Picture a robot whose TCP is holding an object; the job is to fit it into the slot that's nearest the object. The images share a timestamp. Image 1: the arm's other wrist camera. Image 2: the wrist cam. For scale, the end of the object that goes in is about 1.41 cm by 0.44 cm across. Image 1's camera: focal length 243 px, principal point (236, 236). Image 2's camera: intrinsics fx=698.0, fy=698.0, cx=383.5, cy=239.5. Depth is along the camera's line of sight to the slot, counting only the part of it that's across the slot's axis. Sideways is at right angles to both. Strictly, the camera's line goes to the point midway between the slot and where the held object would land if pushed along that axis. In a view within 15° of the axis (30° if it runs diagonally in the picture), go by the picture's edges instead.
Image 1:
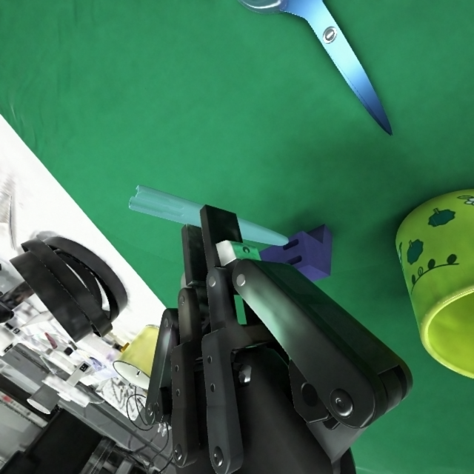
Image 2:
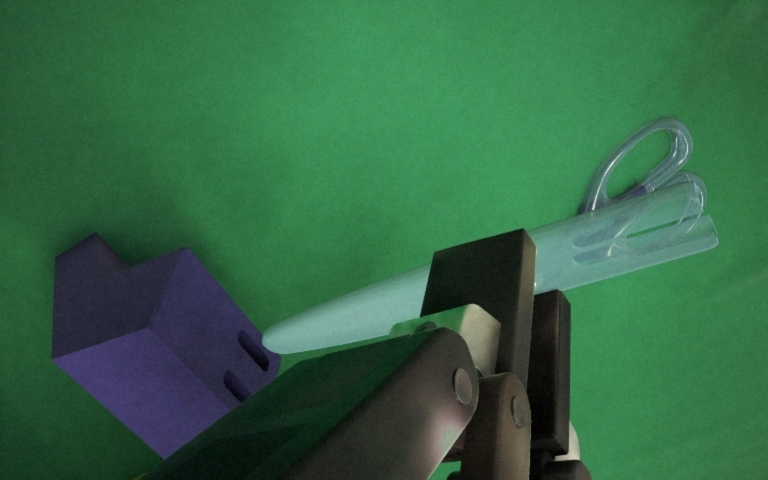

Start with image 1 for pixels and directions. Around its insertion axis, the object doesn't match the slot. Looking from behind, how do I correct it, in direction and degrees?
Clockwise by 3.1°
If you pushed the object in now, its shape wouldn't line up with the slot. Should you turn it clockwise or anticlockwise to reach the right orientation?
Turn it clockwise.
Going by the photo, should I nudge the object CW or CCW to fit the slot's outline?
Nudge it 3.1° CW.
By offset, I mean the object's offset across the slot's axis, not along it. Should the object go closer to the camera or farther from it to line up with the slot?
Closer
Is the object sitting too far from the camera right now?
Yes
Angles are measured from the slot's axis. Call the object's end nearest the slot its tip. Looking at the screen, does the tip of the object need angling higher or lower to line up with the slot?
Lower
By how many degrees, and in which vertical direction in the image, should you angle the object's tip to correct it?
8.6° down
